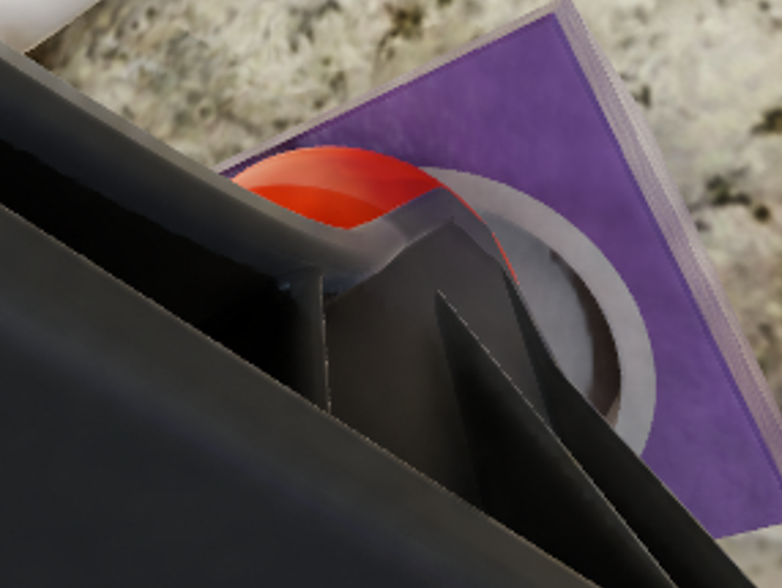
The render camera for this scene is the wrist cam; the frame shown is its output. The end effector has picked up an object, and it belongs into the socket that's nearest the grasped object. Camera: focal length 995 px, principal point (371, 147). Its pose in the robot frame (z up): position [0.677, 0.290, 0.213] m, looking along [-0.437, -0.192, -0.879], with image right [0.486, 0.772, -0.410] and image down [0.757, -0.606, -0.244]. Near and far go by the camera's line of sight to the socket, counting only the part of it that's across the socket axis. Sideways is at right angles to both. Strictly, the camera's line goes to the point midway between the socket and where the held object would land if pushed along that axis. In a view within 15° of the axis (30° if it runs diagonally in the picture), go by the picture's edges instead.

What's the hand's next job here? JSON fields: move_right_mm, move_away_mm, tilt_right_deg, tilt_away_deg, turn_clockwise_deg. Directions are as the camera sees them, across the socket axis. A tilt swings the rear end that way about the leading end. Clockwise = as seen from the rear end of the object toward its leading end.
{"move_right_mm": 16.1, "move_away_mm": 1.5, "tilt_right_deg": 0, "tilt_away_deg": 4, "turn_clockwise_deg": 0}
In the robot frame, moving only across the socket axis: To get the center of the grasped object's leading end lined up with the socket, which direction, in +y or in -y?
+y
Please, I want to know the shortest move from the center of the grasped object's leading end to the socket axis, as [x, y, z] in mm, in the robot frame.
[14.0, 4.6, -6.5]
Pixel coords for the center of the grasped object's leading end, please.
(344, 322)
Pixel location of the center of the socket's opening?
(435, 369)
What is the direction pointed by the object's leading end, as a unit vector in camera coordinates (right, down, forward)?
[0.26, -0.23, 0.94]
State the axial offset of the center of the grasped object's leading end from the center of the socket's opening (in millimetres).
4.9 mm
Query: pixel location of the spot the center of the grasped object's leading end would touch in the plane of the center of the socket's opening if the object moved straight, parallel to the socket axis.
(354, 309)
